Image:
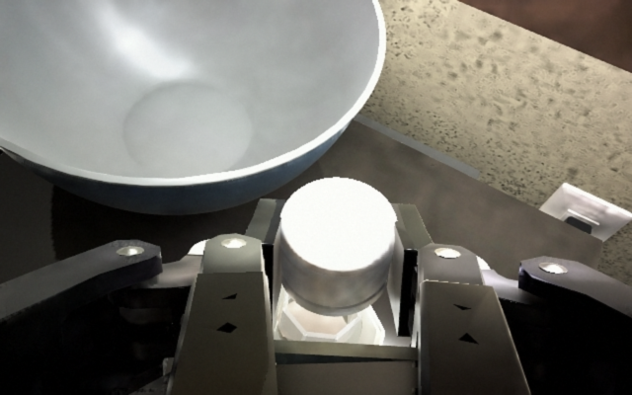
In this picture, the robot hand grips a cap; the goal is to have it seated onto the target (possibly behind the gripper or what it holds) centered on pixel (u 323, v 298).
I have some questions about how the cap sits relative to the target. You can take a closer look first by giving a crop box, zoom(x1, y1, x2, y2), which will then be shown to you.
zoom(220, 195, 420, 395)
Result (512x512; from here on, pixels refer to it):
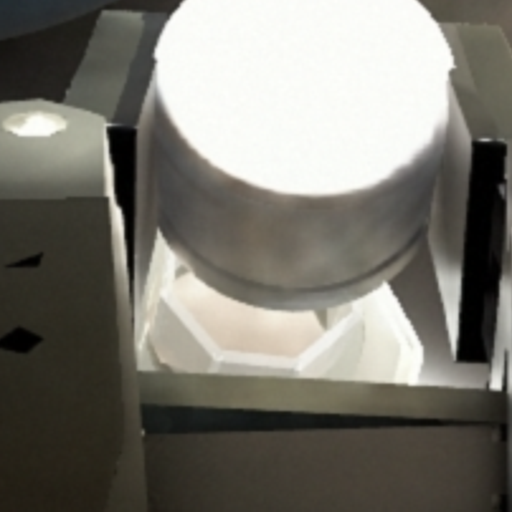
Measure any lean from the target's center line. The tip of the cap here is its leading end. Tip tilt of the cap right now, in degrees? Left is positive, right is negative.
-7°
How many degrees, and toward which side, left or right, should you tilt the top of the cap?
7 degrees, right
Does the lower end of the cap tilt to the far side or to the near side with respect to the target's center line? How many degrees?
near side, 1°
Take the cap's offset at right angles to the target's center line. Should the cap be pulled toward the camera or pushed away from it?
pulled
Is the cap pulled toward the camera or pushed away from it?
pushed
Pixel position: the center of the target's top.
(265, 266)
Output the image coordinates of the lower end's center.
(293, 179)
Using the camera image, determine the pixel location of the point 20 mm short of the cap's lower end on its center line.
(302, 81)
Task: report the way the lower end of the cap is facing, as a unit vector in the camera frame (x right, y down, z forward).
[-0.02, 0.59, 0.81]
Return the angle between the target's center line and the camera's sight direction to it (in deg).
23°
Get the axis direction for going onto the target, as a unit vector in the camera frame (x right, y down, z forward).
[-0.13, 0.54, 0.83]
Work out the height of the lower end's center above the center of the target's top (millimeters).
20.4 mm
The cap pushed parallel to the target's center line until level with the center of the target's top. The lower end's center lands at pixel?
(267, 250)
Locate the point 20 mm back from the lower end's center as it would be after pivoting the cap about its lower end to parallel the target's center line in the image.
(326, 91)
